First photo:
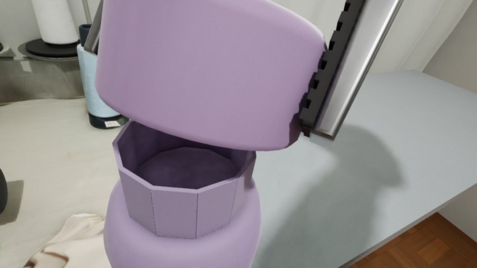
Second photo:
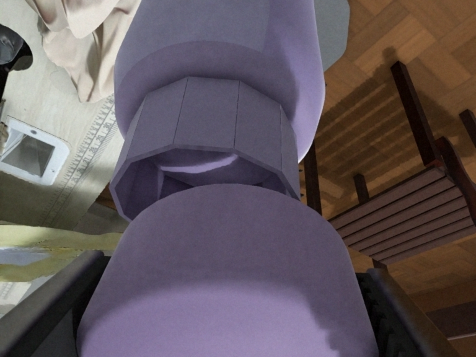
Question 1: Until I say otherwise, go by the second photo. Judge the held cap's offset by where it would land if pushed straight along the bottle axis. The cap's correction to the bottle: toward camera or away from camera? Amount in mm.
Toward camera, 3.2 mm.
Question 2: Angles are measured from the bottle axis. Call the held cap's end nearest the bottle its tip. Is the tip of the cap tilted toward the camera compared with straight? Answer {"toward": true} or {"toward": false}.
{"toward": false}
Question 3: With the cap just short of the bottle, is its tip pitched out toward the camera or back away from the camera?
Back away from the camera
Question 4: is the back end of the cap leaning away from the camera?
no
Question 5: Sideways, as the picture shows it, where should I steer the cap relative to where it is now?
Further left
